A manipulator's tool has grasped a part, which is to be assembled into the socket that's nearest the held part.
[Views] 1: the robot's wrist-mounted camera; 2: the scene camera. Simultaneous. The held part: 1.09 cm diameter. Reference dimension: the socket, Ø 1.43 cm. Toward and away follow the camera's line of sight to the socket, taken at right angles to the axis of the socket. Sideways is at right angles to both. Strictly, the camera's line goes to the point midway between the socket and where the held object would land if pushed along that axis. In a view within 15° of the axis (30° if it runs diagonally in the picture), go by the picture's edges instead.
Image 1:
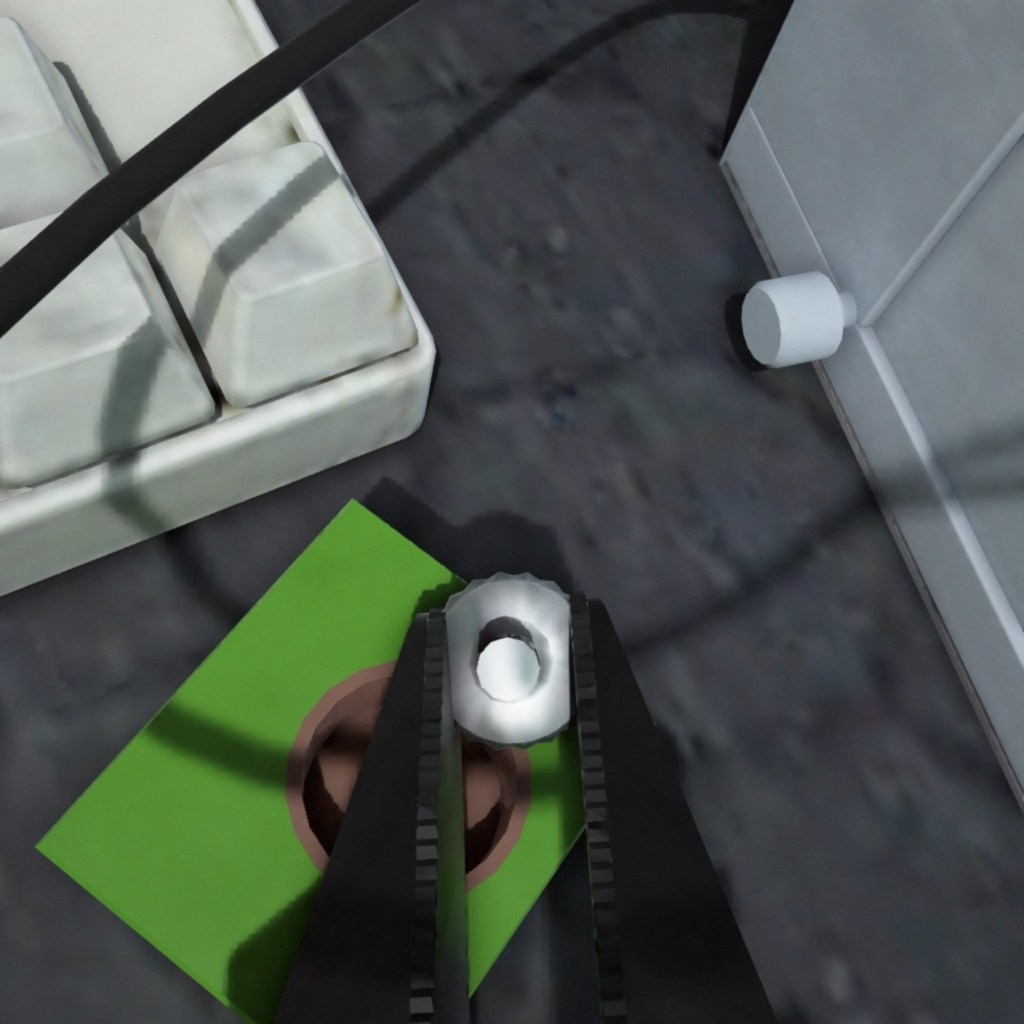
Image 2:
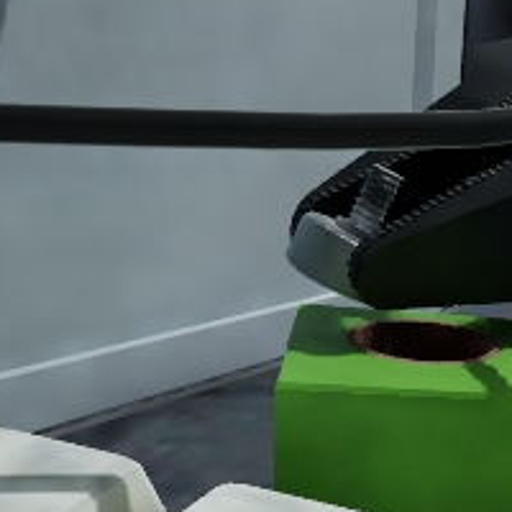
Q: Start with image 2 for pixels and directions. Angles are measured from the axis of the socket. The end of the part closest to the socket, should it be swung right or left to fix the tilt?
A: It should be swung right.
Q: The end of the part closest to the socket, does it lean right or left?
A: It leans left.
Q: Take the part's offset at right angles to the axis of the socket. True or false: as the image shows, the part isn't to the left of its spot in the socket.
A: False
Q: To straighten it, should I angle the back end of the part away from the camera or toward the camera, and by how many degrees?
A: Toward the camera, 4 degrees
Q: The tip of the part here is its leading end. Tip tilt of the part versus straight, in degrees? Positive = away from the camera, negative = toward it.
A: -4°
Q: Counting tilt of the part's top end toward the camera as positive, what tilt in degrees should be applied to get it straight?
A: 4°
